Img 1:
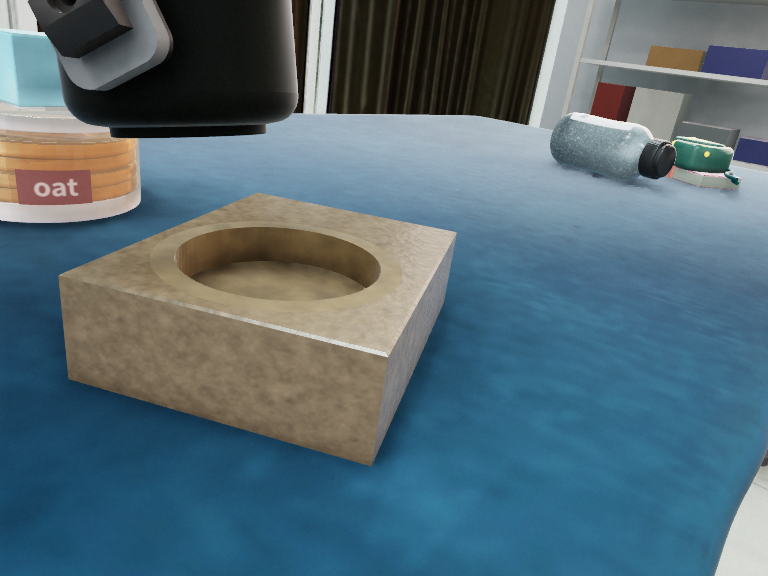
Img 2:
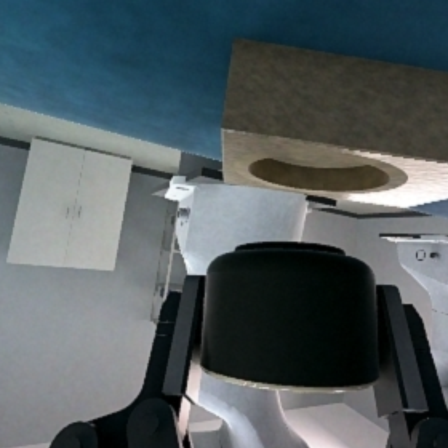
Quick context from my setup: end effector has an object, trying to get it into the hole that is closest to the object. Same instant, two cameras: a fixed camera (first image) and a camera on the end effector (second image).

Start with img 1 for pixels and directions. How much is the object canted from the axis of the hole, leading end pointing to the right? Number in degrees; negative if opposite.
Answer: 7
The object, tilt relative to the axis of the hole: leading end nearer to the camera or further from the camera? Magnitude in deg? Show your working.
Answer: If it were straight, the object would be seen about 80° from end-on
It's seen about 88° from end-on
Its tail end leans 88 - 80 = 8° further from the camera, so its leading end points nearer to the camera
Answer: nearer, 8 deg
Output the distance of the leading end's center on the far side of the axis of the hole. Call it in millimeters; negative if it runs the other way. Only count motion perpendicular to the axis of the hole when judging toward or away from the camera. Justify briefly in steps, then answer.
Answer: Img 1: leading end at x=191, y=135, hole at x=281, y=258
Img 2: leading end at x=288, y=251, hole at x=315, y=176
Let g be the gap along the axis, d the offset away from img 1's camera, and s the offset to the right in img 1
s ≈ -26.2 mm
In img 1 it looks 31.6 mm out along the axis: 0.94 g + 0.35 d + 0.03 s = 31.6
In img 2 it looks -6.9 mm across the axis (right is positive): 0.97 d + 0.23 s = -6.9
Solving: g = 34.8 mm, d = -0.9 mm
Answer: -0.9
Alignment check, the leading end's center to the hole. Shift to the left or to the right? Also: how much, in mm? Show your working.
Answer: Leading end at x=191, y=135, hole at x=281, y=258
Gap along the axis ≈ 34.8 mm
Pushed straight in, it lands at x=191, y=255
Its miss has a component of 89.8 px to the left
Scale that way ≈ 3.43 px/mm
Offset = 89.8 / 3.43 = 26.2 mm
Answer: right, 26.2 mm
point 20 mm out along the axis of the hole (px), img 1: x=285, y=194
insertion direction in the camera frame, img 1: [-0.13, 0.91, 0.38]
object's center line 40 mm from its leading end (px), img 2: x=286, y=370
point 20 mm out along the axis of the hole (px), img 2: x=311, y=220
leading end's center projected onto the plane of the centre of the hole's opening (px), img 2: x=298, y=159
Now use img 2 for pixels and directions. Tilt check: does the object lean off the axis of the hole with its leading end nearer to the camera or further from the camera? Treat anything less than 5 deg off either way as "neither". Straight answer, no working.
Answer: further
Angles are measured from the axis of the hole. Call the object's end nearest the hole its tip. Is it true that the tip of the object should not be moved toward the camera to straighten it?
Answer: No
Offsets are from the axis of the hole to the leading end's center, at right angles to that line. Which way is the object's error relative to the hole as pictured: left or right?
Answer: Left
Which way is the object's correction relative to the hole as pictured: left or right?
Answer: Right
